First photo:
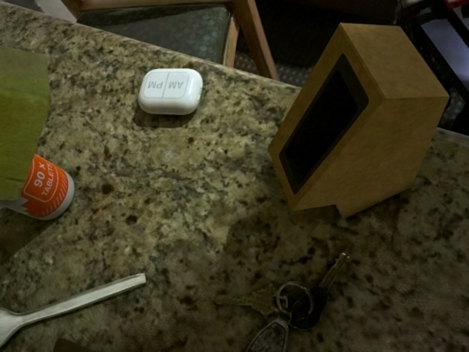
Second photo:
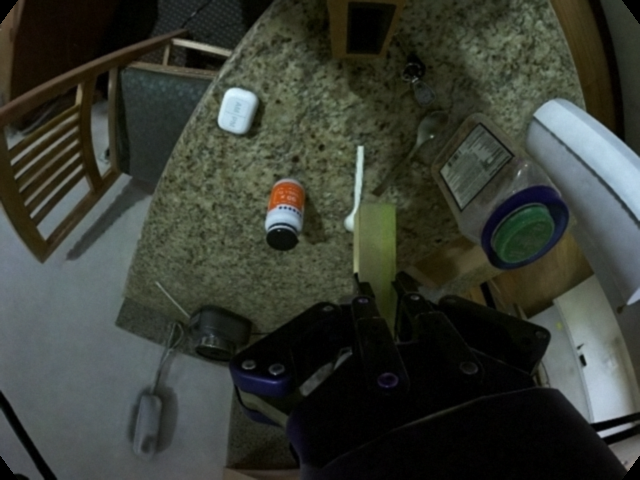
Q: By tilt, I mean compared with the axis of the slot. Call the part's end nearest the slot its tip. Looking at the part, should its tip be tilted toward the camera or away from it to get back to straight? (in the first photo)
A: toward

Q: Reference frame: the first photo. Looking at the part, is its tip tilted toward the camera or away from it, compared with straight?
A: away

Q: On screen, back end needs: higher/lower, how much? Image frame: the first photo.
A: Lower, 9°

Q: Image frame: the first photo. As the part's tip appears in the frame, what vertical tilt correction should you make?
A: Tip tilted up

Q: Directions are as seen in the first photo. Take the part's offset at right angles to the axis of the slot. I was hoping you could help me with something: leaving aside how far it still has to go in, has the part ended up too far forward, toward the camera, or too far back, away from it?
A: forward

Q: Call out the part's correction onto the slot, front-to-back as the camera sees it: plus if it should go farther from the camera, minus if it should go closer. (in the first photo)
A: +7 mm

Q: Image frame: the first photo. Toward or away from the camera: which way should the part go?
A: Away from the camera

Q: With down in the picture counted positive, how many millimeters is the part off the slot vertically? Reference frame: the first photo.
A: -7 mm

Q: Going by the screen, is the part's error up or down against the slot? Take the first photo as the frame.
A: The error is up on the screen.

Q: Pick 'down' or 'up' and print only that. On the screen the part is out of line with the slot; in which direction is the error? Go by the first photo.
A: up
